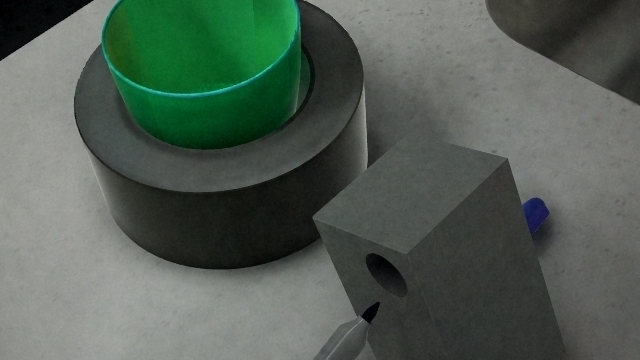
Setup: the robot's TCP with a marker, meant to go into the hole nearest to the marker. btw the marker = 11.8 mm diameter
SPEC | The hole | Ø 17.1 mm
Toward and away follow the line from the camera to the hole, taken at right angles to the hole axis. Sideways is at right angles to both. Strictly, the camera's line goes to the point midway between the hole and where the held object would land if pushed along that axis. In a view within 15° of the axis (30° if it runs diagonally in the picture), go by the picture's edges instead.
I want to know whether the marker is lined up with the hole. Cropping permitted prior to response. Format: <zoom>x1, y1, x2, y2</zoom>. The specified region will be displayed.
<zoom>290, 200, 450, 360</zoom>
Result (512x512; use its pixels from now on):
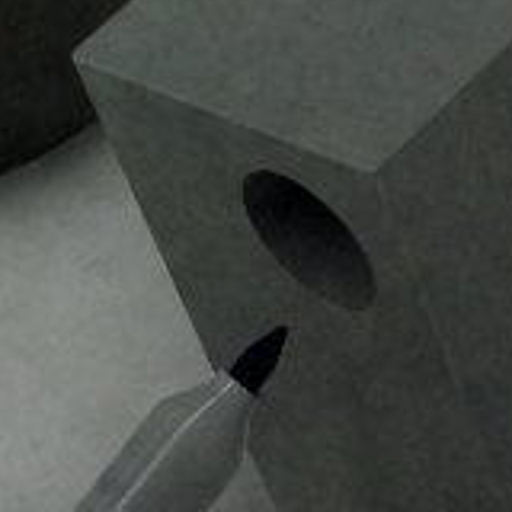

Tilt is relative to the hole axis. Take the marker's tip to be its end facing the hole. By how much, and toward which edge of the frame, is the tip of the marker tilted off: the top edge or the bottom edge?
7.8° toward the top edge

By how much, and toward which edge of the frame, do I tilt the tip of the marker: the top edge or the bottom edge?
7.8° toward the bottom edge

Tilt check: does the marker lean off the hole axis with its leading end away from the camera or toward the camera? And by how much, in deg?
31.9 degrees toward

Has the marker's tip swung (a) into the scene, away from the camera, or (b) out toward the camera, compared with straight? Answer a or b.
b

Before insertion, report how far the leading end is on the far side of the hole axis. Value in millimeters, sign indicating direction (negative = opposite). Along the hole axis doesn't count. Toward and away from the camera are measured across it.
+8

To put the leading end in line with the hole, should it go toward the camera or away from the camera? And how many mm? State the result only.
8 mm toward
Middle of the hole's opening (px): (308, 240)
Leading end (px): (286, 326)
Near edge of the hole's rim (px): (335, 214)
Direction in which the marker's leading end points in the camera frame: [0.61, -0.79, -0.09]
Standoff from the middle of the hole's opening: 4 mm
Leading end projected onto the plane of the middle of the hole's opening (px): (316, 297)
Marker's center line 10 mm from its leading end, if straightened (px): (216, 393)
